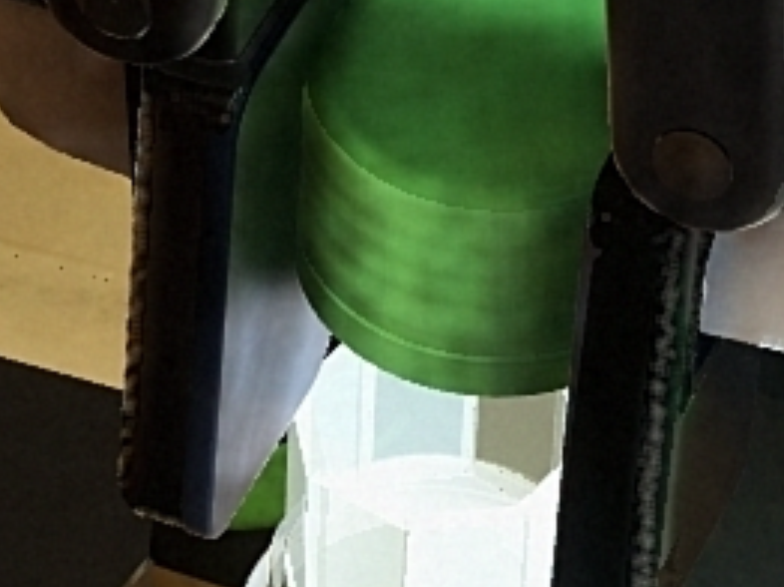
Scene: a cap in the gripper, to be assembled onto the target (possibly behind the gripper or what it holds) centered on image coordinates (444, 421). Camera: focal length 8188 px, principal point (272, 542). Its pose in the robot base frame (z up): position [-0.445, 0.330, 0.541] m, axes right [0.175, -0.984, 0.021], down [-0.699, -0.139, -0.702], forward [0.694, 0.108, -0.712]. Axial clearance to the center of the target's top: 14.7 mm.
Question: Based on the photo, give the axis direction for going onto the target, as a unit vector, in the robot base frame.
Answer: [0.00, 0.00, -1.00]
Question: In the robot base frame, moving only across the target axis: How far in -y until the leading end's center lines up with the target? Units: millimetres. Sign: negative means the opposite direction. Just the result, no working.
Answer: -2.5
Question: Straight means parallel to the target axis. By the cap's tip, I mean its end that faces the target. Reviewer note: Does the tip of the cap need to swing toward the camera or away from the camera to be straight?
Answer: The tip needs to swing 3° toward the camera.
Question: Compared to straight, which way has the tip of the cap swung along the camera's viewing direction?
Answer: Away from the camera
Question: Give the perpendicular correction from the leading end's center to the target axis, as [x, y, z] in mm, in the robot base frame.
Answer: [-1.3, 2.5, 0.0]
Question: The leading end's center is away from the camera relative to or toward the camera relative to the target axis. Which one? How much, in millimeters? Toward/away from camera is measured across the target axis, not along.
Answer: 1.0 mm away
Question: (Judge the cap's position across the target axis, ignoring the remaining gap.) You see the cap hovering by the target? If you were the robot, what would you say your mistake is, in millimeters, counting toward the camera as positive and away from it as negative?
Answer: -1.0 mm
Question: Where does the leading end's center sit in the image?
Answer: (494, 250)
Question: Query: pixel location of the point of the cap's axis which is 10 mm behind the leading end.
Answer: (498, 142)
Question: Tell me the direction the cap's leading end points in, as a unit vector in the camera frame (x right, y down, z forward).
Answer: [-0.01, 0.66, 0.75]
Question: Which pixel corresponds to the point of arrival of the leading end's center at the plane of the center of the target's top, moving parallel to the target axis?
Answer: (485, 413)
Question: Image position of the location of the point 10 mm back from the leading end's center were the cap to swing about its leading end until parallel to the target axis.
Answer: (500, 136)
